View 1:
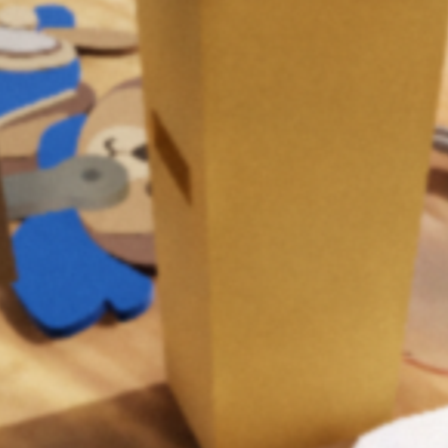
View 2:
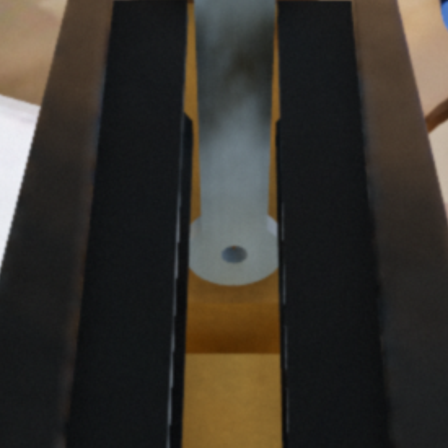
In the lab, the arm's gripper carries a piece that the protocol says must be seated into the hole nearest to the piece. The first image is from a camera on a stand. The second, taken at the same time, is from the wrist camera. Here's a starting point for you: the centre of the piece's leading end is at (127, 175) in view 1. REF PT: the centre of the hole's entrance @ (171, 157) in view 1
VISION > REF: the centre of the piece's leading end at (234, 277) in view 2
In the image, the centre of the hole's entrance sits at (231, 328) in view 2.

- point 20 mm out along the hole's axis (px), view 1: (46, 182)
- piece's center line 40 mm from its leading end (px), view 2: (234, 28)
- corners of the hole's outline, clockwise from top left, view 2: (164, 303), (299, 303), (300, 354), (161, 353)
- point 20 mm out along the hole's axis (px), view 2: (231, 218)
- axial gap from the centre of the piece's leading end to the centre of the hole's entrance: 7.3 mm
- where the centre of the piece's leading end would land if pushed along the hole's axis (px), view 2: (233, 315)
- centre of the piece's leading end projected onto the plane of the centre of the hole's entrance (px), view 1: (171, 166)

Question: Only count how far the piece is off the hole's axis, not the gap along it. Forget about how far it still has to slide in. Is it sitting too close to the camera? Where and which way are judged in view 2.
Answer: No

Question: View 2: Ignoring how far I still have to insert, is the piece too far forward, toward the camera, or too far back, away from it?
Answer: It's too far back.

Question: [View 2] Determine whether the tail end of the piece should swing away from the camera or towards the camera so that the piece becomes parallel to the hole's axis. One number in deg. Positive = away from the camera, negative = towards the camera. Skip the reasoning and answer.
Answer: +1
